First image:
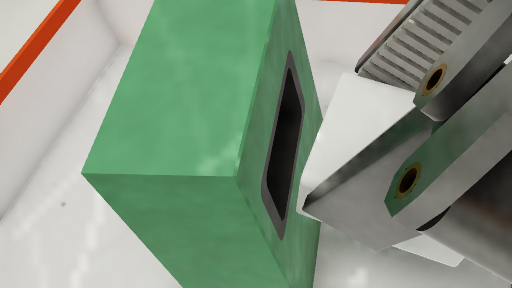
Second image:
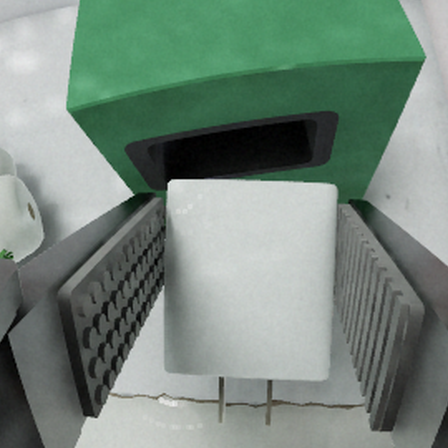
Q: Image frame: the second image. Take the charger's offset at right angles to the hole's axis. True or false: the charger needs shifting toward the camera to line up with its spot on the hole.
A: True
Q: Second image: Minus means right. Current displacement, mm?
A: -3.4 mm
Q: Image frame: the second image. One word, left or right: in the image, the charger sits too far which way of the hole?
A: right
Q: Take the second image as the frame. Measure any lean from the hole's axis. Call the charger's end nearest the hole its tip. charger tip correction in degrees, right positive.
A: -11
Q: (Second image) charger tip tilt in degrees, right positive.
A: 11
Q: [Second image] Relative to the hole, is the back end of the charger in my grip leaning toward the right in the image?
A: No
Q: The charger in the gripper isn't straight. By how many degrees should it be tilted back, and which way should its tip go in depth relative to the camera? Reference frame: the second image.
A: 15°, tip away from the camera
